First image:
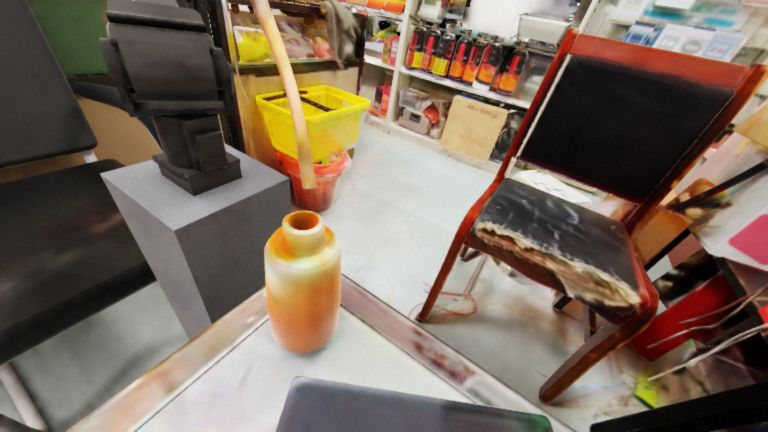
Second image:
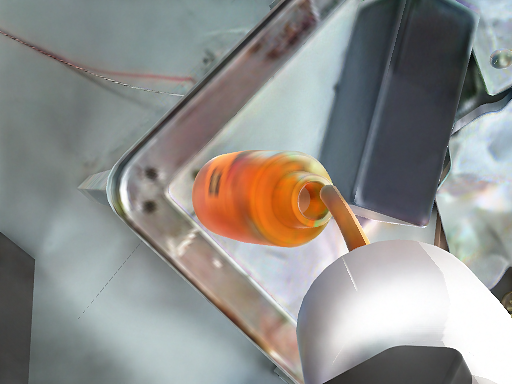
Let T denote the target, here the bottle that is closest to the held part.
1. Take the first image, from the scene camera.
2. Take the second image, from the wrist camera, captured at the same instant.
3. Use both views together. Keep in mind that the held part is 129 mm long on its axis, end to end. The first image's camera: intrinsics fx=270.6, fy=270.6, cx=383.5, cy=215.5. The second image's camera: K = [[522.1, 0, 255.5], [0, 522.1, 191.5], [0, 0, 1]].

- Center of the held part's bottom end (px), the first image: [310, 188]
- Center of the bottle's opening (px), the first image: [303, 221]
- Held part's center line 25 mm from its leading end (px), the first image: [296, 137]
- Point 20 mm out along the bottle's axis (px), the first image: [302, 188]
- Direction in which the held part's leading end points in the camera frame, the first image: [0.17, 0.93, 0.34]
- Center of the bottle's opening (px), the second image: [314, 200]
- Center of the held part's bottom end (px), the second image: [328, 193]
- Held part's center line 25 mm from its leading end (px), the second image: [340, 215]
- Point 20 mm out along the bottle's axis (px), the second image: [342, 202]
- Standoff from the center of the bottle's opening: 18 mm
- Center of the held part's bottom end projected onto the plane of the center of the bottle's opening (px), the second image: [305, 192]
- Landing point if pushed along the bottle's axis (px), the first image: [310, 216]

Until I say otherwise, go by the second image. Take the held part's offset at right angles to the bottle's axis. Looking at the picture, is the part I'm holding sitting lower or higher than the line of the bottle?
higher

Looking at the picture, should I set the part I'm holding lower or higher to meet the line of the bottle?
lower

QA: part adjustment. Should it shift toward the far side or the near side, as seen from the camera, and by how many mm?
Far side, 4 mm

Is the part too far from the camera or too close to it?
Too close to the camera, by 4 mm.

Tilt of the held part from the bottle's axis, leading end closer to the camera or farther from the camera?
Farther

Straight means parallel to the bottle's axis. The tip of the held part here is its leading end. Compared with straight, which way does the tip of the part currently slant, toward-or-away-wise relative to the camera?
Away from the camera

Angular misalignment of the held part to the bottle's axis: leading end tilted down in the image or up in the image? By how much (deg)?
16° up

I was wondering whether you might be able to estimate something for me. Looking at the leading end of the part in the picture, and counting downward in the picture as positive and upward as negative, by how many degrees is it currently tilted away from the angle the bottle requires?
-16°
